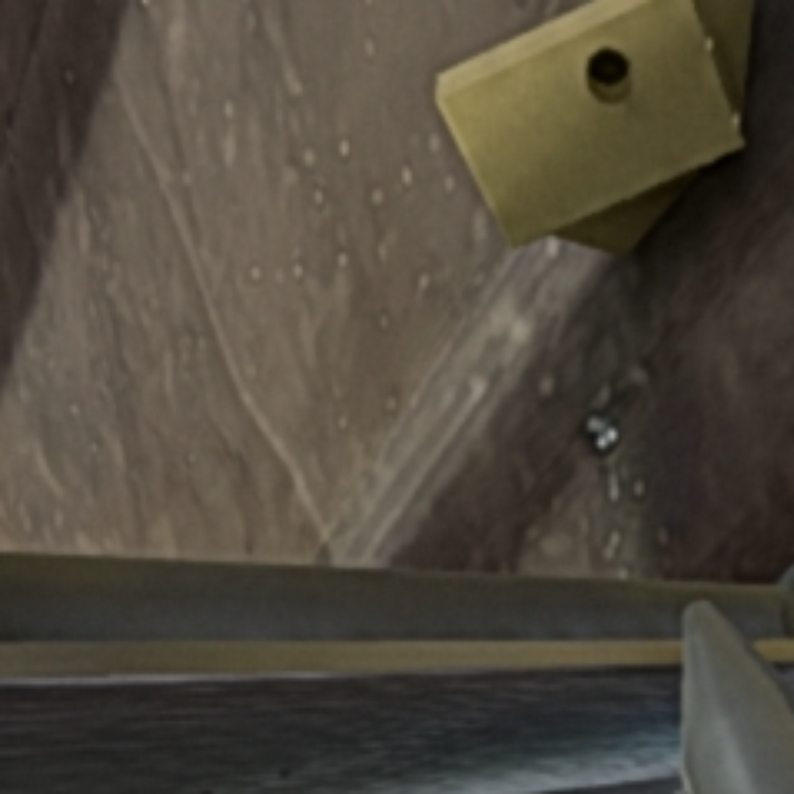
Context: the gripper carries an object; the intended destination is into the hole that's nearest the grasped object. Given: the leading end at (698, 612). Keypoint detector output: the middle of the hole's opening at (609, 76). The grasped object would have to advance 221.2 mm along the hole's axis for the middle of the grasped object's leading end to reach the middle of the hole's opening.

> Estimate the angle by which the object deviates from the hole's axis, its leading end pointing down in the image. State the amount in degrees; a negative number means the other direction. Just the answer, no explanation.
3
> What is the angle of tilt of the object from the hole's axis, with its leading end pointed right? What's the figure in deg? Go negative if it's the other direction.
-7
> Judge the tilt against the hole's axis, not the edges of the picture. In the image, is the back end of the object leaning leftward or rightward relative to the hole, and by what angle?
Rightward, 7°
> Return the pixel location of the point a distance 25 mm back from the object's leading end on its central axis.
(740, 715)
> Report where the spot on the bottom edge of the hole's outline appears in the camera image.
(613, 105)
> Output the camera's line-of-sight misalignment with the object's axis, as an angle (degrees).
31 degrees
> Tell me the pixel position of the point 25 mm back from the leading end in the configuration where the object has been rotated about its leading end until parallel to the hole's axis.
(717, 728)
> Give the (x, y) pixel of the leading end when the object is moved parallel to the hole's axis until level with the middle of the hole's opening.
(611, 78)
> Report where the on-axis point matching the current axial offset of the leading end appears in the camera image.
(695, 610)
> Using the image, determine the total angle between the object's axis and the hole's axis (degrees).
7 degrees
